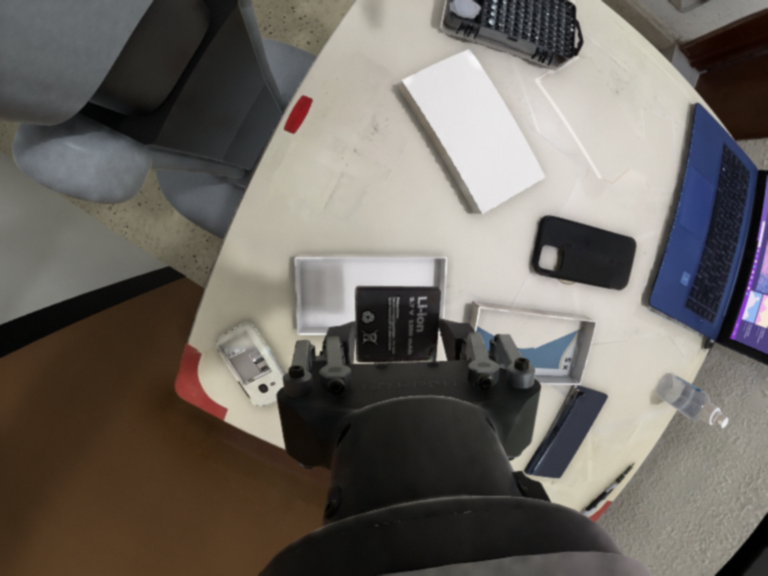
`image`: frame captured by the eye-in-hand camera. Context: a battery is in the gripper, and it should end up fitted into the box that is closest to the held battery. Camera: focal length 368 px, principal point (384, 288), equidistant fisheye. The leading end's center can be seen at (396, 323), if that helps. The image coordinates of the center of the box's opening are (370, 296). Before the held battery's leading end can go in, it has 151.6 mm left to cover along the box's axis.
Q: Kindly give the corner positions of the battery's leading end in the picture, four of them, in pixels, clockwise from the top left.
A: (355, 285), (440, 286), (434, 358), (356, 358)
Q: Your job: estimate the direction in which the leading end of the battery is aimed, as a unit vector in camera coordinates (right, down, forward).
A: [-0.01, -0.30, 0.95]
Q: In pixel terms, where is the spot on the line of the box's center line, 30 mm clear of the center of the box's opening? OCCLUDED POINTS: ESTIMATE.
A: (371, 303)
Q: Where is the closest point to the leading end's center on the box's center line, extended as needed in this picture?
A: (376, 347)
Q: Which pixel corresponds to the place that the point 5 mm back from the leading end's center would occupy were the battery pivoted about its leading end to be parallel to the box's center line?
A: (397, 325)
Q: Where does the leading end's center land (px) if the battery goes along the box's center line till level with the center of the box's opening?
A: (383, 281)
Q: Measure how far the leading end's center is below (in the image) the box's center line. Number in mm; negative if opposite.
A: -16
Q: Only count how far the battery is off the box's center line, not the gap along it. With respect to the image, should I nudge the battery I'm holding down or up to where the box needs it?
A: down
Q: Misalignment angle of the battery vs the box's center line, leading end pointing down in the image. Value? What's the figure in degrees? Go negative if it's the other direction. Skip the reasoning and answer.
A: -6
